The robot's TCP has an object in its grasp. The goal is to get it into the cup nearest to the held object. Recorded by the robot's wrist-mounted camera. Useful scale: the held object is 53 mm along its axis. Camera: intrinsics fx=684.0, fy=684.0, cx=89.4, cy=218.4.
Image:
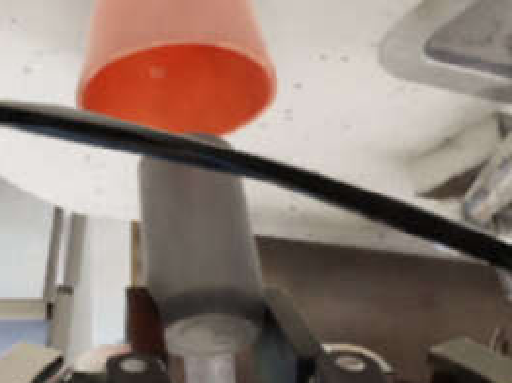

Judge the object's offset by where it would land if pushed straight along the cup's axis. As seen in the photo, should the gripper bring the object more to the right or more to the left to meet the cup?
It should bring it more to the left.

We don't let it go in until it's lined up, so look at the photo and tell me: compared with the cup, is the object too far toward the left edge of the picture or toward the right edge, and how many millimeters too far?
Toward the right edge, 2 mm

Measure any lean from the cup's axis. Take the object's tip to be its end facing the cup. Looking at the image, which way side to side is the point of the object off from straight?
Left

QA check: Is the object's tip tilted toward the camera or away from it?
The tip is tilted 15° away from the camera.
